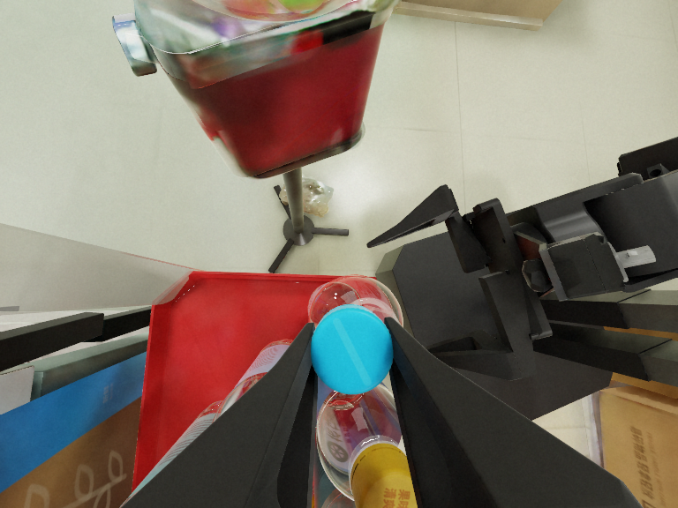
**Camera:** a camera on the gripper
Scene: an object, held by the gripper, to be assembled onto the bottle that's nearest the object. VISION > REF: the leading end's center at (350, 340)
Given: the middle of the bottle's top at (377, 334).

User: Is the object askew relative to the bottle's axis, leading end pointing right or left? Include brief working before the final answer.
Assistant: Leading end at (350, 340)
20 mm back along its center line: (351, 351)
If it were straight, that would be at (359, 350)
The difference has a component of 7.8 px left
At about 2.9 px/mm, that's 7.8 / 2.9 = 2.7 mm
Its rear end leans asin(2.7 / 20) = 8° that way, so its leading end points right
Answer: right

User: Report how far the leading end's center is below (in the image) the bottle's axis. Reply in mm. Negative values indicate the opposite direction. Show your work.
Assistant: Leading end at (350, 340), bottle at (377, 334)
Gap along the axis ≈ 6.4 mm
Pushed straight on, it lands at (348, 337)
Its miss has a component of 2.7 px down in the image
Scale that way ≈ 2.35 px/mm
Offset = 2.7 / 2.35 = 1.1 mm
Answer: 1.1

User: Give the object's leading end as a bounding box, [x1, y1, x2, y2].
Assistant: [314, 304, 386, 378]

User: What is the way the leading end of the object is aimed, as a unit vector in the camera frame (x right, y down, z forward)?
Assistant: [0.02, 0.14, 0.99]

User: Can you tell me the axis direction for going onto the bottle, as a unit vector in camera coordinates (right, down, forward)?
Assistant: [-0.12, 0.14, 0.98]
